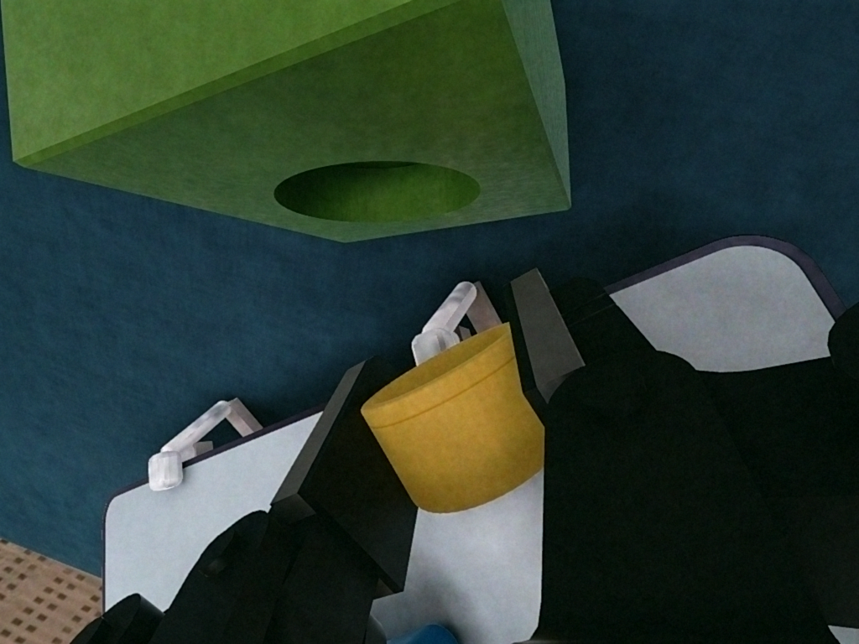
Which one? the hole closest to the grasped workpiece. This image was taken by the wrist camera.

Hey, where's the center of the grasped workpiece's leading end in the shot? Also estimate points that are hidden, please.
[439, 362]

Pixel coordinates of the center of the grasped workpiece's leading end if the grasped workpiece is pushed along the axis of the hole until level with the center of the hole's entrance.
[430, 197]

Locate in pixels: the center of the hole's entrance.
[380, 199]

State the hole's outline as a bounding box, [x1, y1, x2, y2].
[273, 161, 480, 222]

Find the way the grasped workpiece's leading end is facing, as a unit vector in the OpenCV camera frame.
[-0.48, -0.88, -0.02]

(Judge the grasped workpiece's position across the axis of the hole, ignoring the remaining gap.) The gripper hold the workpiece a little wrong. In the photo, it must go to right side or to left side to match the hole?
Left side

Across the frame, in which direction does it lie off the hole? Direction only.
right

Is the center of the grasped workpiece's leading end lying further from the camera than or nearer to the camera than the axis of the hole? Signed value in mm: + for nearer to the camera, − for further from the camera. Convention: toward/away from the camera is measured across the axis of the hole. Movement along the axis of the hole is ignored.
-0.3

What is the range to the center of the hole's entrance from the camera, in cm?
7.2 cm

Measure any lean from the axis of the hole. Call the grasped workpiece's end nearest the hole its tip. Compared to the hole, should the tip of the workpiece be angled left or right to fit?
Right.

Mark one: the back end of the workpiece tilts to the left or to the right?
right

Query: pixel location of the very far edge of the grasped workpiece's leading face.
[435, 355]

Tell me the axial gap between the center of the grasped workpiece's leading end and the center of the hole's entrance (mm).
28.3 mm
